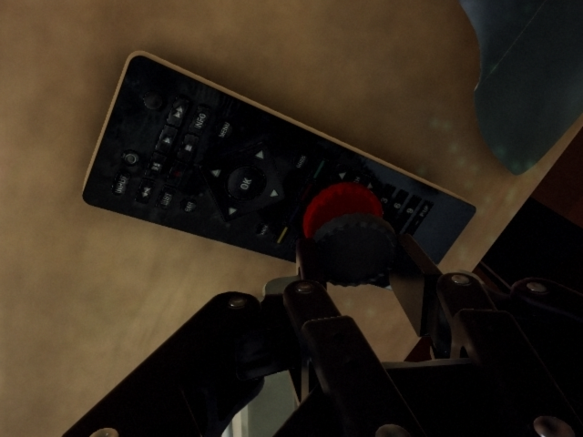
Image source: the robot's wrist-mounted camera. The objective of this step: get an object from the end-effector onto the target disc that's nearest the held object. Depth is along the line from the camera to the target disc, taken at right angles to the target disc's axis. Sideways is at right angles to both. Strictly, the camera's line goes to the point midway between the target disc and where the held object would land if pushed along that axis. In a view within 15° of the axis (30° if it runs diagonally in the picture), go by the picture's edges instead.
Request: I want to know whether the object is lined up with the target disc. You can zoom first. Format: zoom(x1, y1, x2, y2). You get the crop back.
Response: zoom(250, 150, 400, 300)
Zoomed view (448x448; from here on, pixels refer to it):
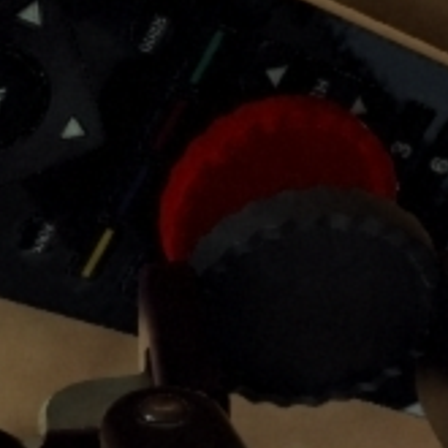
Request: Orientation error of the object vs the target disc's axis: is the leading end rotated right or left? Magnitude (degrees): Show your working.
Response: Leading end at (306, 284)
10 mm back along its center line: (319, 340)
If it were straight, that would be at (339, 329)
The difference has a component of 22.2 px left
At about 8.3 px/mm, that's 22.2 / 8.3 = 2.7 mm
Its back end leans asin(2.7 / 10) = 16° that way, so its leading end points right
So: Right, 16°
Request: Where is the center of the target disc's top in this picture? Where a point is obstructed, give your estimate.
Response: (287, 222)
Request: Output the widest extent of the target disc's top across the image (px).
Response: 245 px
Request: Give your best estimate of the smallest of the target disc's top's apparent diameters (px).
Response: 189 px
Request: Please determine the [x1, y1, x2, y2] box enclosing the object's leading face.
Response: [177, 182, 436, 374]
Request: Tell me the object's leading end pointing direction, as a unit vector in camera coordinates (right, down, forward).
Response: [-0.06, -0.63, 0.77]
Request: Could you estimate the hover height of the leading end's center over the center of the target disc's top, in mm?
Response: 13.5 mm
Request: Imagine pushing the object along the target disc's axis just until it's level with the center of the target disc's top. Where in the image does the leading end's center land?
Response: (266, 230)
